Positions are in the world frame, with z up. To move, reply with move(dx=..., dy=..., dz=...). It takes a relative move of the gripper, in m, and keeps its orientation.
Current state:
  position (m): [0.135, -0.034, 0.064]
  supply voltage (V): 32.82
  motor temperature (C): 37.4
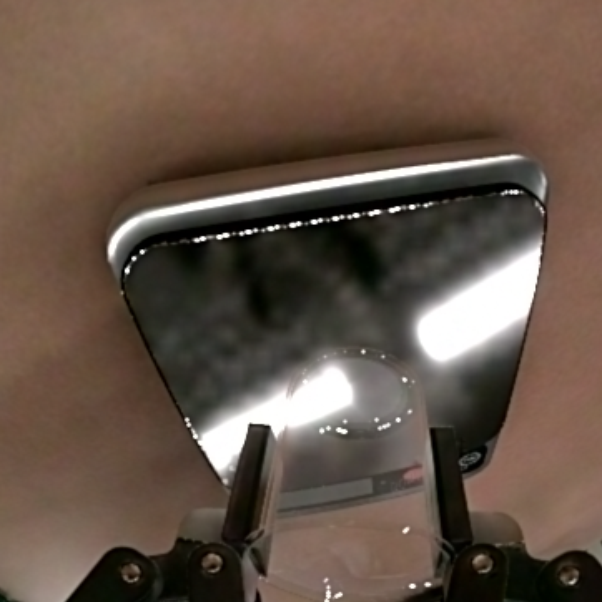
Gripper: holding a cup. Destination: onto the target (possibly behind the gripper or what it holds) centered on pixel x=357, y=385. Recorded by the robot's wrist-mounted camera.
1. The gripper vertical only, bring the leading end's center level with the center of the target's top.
move(dx=0.000, dy=0.000, dz=-0.016)
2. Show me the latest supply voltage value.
32.82 V
